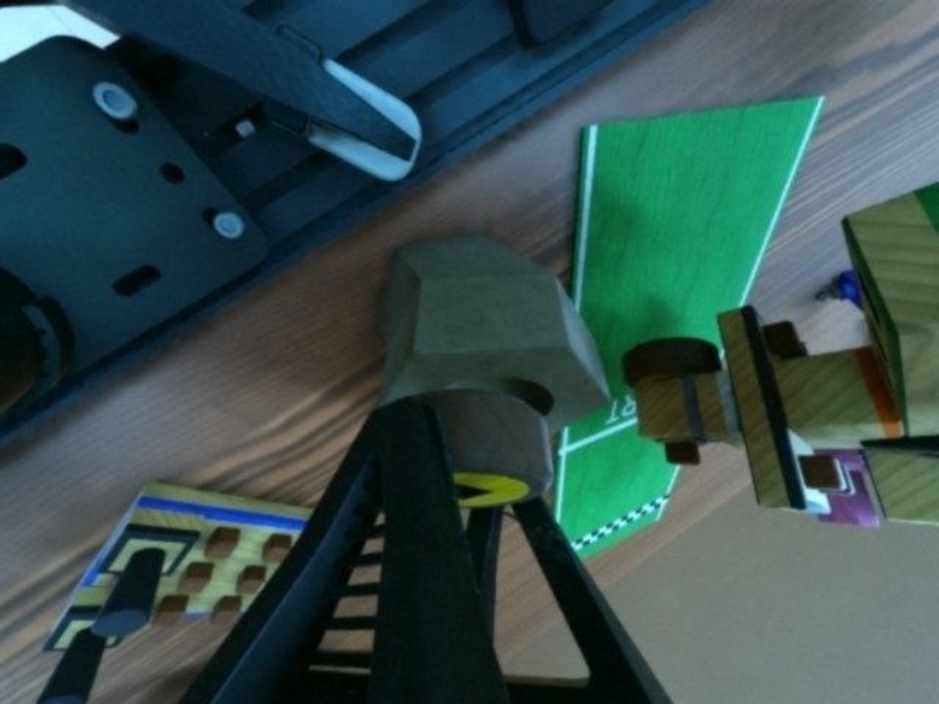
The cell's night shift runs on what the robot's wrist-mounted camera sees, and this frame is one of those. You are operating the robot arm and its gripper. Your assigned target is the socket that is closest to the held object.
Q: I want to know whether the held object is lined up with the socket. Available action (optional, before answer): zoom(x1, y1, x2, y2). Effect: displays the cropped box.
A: zoom(200, 60, 640, 500)
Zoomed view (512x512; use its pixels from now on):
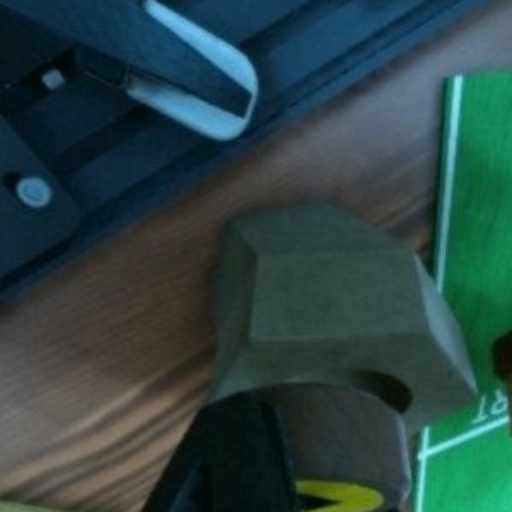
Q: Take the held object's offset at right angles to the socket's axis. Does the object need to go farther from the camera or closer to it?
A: Farther from the camera, by 33.9 mm.
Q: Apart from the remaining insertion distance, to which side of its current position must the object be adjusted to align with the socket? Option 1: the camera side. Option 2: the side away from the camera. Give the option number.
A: 2
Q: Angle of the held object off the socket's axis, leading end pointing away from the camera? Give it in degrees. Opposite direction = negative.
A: 0.2
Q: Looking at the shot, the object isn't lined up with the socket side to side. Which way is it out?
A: Left
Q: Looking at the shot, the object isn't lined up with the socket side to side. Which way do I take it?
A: Right
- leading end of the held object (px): (304, 423)
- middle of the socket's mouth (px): (340, 404)
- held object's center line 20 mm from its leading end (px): (303, 502)
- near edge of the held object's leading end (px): (298, 378)
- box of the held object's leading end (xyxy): [210, 378, 397, 454]
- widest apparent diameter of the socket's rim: 143 px
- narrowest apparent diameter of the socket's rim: 63 px
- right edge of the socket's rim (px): (411, 403)
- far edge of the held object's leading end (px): (308, 454)
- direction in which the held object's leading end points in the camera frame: [-0.01, -0.82, 0.58]
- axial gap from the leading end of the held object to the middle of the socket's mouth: 21.8 mm
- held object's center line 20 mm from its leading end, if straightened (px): (303, 502)
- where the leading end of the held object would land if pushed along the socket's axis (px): (305, 355)
